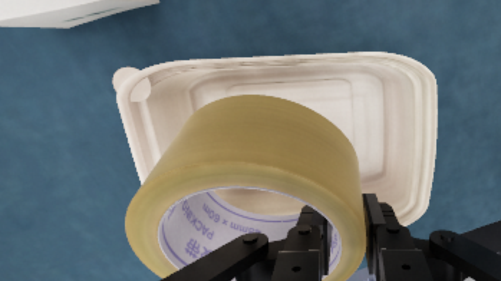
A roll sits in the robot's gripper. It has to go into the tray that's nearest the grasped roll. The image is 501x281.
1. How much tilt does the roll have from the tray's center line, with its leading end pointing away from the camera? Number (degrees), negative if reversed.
-15

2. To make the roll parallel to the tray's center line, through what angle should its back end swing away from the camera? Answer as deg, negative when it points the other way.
-15

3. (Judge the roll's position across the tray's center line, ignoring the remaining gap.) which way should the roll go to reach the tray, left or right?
right

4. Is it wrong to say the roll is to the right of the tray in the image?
Yes

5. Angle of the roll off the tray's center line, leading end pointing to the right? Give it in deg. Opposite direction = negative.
+2

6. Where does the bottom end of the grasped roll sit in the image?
(270, 172)

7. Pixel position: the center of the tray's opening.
(294, 161)

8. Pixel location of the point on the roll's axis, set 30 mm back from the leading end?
(259, 214)

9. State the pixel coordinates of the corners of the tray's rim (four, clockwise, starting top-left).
(114, 68), (435, 52), (422, 227), (173, 255)

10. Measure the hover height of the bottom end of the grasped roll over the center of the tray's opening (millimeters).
20 mm

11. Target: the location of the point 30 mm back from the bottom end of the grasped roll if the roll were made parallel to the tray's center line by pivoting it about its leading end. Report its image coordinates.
(263, 201)

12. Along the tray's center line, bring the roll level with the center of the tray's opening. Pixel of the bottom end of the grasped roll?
(273, 157)
